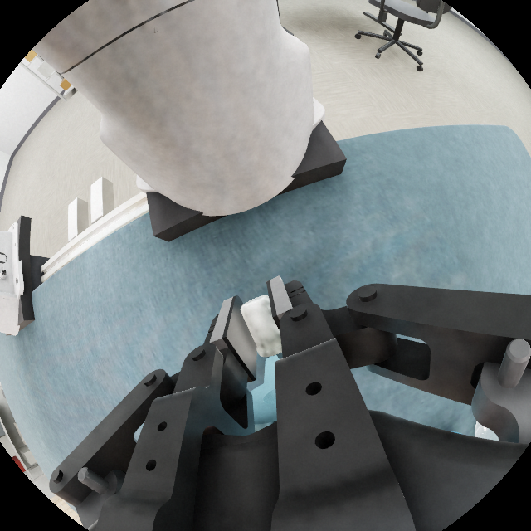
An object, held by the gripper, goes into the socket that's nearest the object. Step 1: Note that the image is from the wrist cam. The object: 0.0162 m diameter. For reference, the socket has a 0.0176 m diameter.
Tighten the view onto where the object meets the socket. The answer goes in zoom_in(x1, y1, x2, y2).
zoom_in(210, 250, 390, 430)
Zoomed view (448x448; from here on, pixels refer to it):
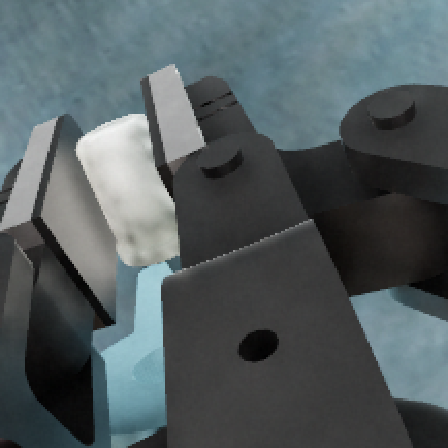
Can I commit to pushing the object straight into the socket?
Not yet. Tilt the object's back end 10° away from the camera, pivoting on its leading end. Move the object 7.4 mm left and 4.2 mm away from the camera. Then slide it straight in.
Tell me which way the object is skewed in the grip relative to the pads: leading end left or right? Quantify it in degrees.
1° left
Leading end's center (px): x=163, y=242
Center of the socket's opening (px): x=174, y=358
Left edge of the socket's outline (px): x=132, y=375
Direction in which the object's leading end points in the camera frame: [0.41, 0.91, 0.04]
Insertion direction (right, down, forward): [0.40, 0.90, -0.14]
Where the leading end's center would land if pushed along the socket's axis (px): x=213, y=349
